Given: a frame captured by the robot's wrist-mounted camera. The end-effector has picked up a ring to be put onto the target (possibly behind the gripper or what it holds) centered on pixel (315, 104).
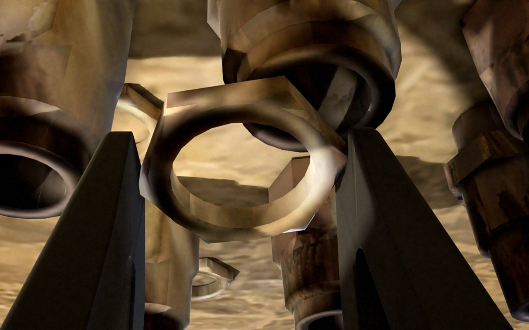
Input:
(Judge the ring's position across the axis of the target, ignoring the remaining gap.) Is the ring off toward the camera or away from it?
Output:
away
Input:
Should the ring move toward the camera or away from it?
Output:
toward
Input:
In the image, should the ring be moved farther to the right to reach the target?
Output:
Yes
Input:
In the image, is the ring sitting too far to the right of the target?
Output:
No
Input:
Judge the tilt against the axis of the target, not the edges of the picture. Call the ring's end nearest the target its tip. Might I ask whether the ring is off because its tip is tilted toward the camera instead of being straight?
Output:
No
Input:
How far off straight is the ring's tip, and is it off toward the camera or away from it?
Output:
11.3°, away from the camera
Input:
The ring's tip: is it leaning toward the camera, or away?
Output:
away
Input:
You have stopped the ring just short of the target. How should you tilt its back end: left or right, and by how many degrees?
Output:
Left, 2.4°
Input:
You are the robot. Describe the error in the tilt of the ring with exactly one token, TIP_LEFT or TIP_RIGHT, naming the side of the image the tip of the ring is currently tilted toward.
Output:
TIP_LEFT
